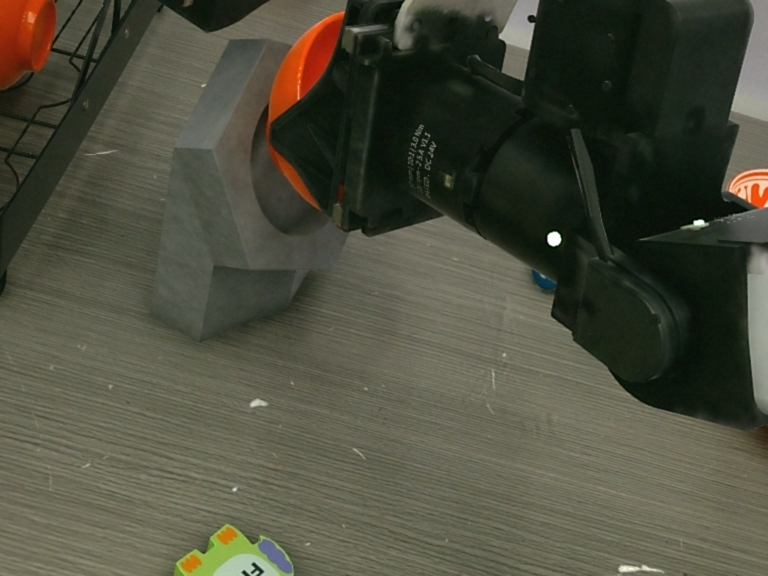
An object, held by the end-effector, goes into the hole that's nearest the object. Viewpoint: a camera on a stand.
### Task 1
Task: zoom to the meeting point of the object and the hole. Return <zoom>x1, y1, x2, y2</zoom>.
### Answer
<zoom>100, 0, 500, 400</zoom>
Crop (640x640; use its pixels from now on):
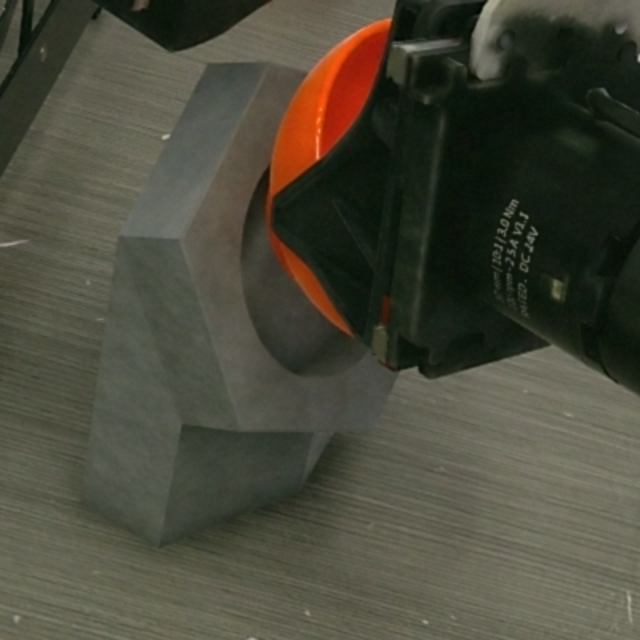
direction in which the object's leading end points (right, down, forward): [-0.76, 0.12, 0.64]
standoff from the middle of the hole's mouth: 6.2 mm
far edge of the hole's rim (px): (400, 259)
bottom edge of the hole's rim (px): (319, 378)
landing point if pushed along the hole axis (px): (301, 225)
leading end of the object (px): (315, 226)
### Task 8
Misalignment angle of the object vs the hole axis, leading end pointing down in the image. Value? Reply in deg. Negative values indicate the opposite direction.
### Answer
14
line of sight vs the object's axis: 48 degrees
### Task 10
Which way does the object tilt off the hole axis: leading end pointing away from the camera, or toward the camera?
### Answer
away
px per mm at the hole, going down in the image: 2.9
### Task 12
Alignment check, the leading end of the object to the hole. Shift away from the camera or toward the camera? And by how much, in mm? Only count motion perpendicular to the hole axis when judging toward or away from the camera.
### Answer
away, 13.0 mm
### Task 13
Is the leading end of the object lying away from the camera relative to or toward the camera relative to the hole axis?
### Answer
toward
